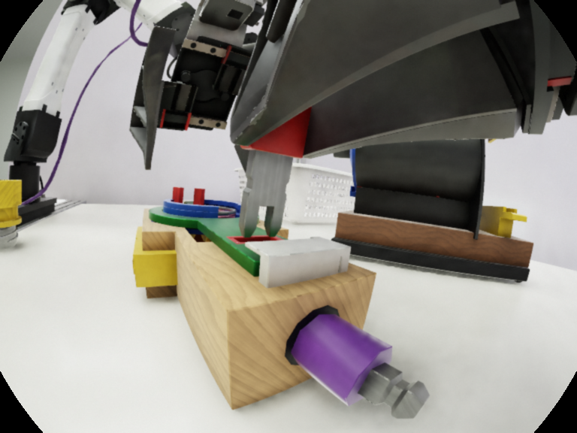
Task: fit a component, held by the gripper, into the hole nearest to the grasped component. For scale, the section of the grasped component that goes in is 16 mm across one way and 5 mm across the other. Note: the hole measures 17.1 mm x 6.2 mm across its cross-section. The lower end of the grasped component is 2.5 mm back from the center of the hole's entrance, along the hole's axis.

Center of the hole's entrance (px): (256, 239)
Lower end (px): (258, 236)
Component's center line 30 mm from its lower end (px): (271, 157)
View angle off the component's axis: 72 deg
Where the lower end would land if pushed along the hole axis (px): (258, 243)
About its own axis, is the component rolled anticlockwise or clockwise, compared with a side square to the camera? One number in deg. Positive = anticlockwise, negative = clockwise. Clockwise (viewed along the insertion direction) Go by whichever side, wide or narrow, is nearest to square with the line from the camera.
30
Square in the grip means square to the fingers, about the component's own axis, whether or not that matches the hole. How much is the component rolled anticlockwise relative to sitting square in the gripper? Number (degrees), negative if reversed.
0
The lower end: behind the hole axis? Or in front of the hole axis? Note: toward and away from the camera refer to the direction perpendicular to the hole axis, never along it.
In front
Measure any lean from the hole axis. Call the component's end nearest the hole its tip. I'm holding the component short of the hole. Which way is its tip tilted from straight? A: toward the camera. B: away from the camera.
B
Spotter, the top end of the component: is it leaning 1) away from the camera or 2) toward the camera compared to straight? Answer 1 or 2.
2
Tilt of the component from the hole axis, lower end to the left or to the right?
Left
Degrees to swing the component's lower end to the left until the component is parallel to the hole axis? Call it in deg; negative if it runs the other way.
-4
